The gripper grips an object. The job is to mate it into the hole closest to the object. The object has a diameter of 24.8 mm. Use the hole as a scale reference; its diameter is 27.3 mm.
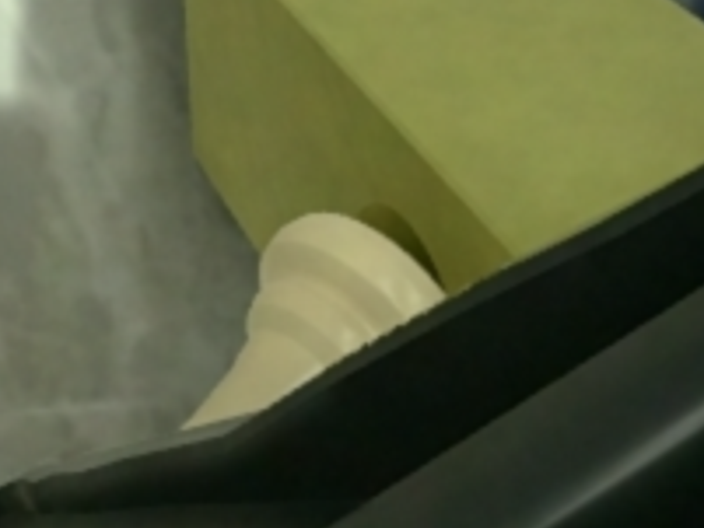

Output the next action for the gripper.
Swing the object's tail end 24.0° toward the top of the picture and 8.4° away from the viewer, pivoting on its leading end. Shift the object 0.19 cm toward the bottom of the picture and 1.21 cm away from the viewer. Then push it straight in.
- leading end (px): (382,314)
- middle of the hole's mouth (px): (402,328)
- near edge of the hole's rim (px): (453,314)
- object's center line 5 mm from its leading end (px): (347,347)
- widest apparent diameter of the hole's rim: 260 px
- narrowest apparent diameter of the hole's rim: 96 px
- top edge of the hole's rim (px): (367,204)
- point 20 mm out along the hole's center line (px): (222,381)
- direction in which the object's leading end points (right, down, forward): [0.64, -0.56, 0.52]
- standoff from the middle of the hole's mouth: 0.64 cm
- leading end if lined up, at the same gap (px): (347,344)
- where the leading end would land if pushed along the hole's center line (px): (441,297)
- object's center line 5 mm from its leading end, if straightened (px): (334,327)
